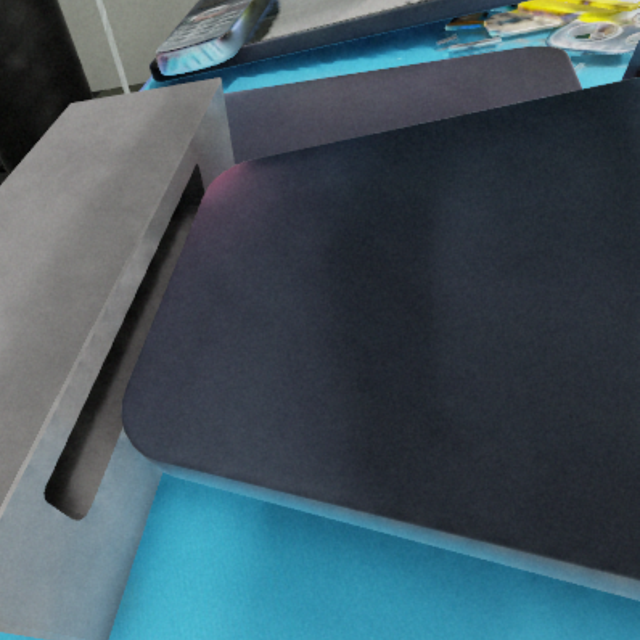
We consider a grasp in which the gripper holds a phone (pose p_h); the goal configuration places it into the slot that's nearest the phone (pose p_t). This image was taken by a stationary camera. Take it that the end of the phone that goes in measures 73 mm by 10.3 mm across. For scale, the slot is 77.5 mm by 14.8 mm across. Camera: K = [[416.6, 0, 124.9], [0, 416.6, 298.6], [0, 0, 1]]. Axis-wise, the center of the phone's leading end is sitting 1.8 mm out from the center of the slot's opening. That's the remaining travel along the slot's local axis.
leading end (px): [177, 289]

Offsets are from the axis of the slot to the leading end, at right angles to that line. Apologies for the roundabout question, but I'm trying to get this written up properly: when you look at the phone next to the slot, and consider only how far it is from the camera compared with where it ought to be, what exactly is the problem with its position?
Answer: It's too far from the camera

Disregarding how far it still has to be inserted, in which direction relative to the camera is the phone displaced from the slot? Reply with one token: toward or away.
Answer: away
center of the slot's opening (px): [151, 308]
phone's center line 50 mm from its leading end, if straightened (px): [479, 313]

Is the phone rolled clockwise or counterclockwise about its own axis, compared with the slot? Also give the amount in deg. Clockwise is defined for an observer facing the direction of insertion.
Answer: counterclockwise, 1°

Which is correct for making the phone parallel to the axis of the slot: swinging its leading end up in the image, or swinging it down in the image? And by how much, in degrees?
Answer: up, 5°

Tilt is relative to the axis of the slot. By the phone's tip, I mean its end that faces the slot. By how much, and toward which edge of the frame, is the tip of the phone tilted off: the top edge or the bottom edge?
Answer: 5° toward the bottom edge

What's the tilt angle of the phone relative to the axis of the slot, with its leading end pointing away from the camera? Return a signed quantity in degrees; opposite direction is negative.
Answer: +7

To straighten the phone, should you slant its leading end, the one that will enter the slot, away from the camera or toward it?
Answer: toward
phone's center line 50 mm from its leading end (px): [489, 279]
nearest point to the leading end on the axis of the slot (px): [159, 309]
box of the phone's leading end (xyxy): [110, 178, 220, 440]
